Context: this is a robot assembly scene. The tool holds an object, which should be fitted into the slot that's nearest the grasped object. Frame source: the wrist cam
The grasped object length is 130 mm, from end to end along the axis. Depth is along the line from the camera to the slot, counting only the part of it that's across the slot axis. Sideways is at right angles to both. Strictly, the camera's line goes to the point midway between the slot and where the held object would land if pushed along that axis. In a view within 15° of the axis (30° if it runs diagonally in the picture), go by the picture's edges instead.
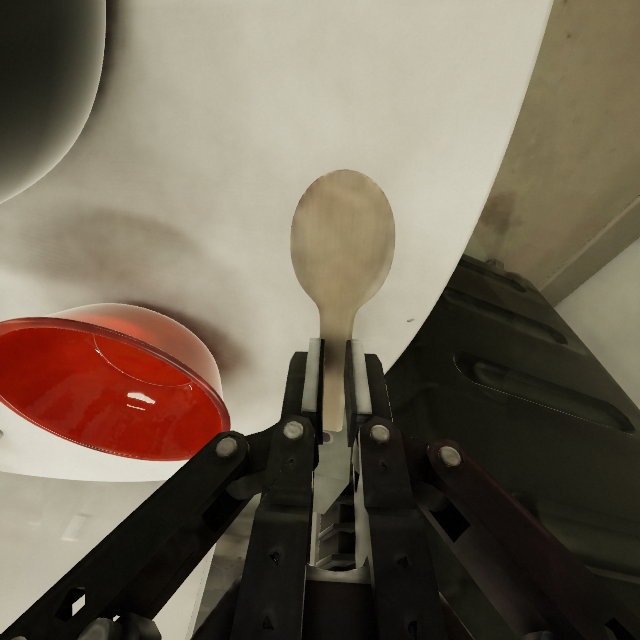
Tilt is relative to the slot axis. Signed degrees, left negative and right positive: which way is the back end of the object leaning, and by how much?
-13°
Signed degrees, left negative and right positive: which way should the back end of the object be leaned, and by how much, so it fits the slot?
+13°
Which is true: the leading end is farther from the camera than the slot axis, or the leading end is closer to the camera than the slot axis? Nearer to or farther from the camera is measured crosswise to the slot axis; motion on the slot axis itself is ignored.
Closer
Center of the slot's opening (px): (318,435)
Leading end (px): (329,427)
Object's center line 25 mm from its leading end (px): (331,400)
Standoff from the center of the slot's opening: 18.5 mm
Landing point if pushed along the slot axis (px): (321,443)
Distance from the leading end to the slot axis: 5.0 mm
